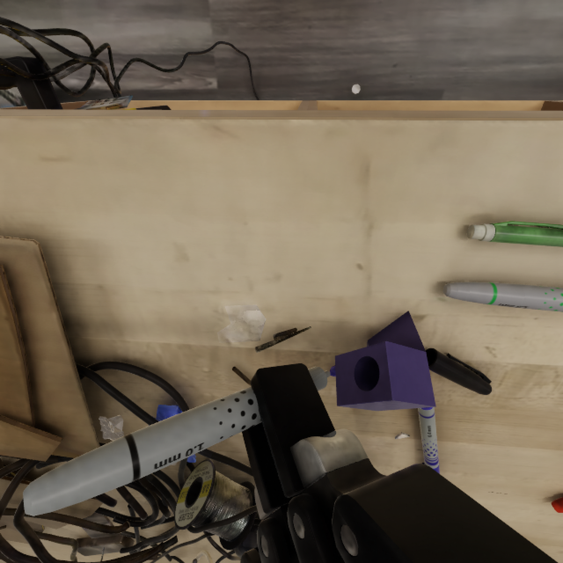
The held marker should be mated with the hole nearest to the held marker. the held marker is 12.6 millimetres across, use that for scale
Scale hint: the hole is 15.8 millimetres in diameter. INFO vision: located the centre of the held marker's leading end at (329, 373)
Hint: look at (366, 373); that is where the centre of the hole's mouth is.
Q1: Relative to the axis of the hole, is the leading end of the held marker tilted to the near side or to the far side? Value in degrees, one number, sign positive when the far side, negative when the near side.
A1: +9

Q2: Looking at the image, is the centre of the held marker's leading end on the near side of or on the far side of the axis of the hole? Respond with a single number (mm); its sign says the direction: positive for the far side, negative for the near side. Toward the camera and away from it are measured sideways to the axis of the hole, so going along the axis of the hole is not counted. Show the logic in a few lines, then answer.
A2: Leading end at (329, 373), hole at (366, 373)
Gap along the axis ≈ 19.3 mm
Pushed straight in, it lands at (361, 379)
Its miss has a component of 4.3 px to the far side
Scale that way ≈ 1.6 px/mm
Offset = 4.3 / 1.6 = 2.7 mm
Final answer: +2.7
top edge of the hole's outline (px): (368, 356)
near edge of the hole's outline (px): (379, 375)
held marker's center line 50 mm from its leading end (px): (230, 415)
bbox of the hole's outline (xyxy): [354, 356, 379, 391]
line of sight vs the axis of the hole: 44°
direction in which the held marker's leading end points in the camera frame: [0.77, -0.09, 0.64]
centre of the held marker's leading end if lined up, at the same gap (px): (334, 366)
